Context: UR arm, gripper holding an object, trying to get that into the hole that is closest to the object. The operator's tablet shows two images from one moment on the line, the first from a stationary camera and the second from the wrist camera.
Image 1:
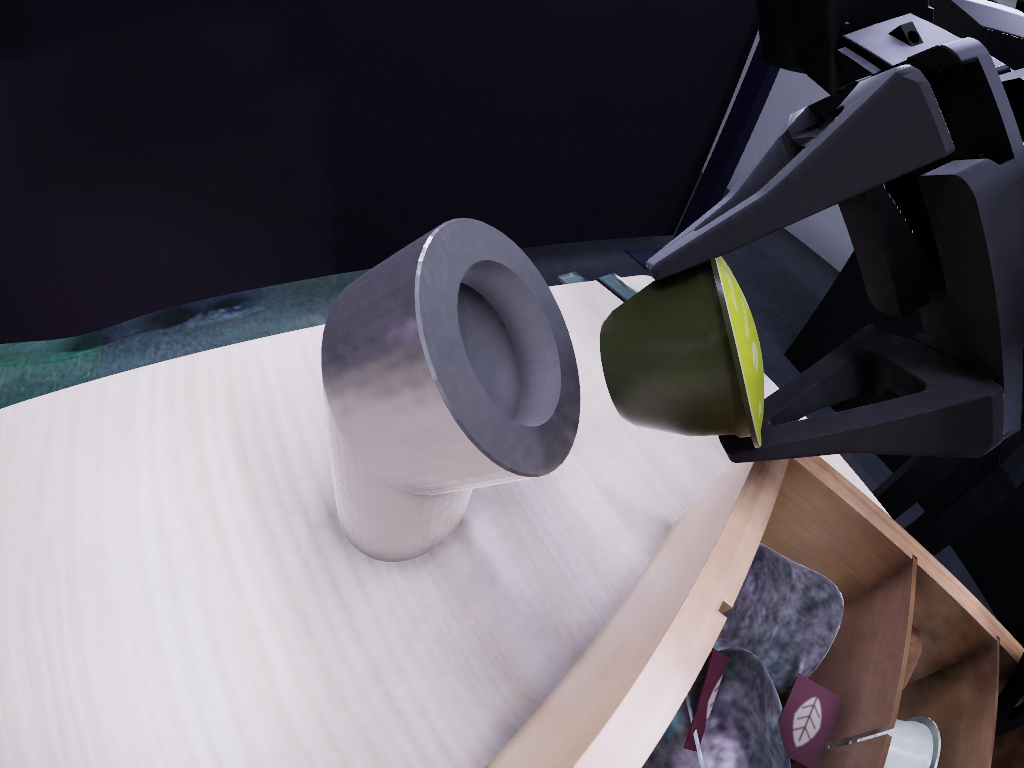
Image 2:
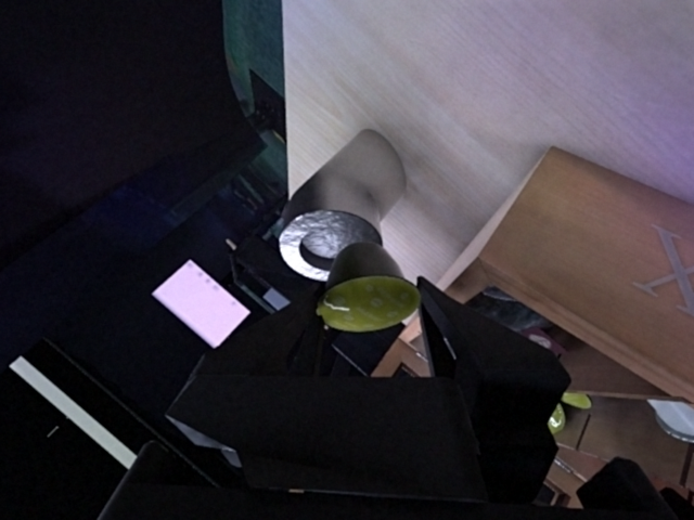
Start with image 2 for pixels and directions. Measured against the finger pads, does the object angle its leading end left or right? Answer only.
left
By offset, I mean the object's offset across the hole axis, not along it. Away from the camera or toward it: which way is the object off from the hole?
toward
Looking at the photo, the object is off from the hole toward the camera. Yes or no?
Yes
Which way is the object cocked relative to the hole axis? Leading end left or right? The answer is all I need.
left
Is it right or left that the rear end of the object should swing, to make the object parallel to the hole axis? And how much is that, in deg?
3.8 deg left
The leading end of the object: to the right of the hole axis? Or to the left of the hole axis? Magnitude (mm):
18.8 mm right
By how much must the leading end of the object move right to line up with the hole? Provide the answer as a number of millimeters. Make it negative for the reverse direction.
-18.8
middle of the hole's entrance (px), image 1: [515, 340]
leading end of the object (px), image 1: [617, 371]
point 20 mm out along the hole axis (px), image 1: [583, 315]
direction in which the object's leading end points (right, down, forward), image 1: [-0.83, 0.20, 0.51]
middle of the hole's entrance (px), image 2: [331, 251]
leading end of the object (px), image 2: [361, 257]
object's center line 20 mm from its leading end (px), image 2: [365, 284]
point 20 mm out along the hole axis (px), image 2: [330, 274]
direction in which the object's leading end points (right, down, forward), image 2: [-0.08, -0.76, 0.65]
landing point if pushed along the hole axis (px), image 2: [359, 236]
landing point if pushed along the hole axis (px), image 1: [562, 387]
